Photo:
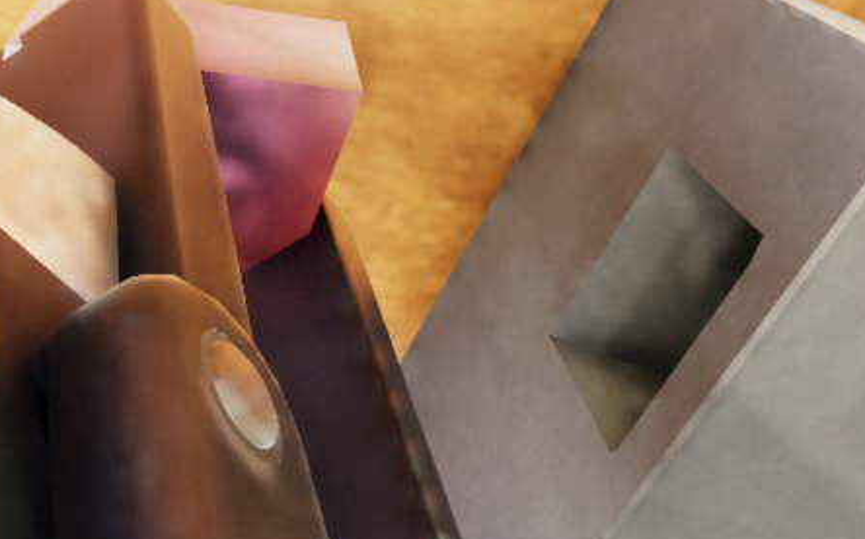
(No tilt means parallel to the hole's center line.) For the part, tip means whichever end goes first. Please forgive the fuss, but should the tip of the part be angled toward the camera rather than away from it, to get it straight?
No
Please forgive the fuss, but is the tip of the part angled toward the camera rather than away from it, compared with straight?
Yes
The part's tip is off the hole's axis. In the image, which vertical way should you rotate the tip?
Down
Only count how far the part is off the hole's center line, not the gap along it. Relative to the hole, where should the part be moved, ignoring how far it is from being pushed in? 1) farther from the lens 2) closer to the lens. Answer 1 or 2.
1
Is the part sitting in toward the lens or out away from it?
in
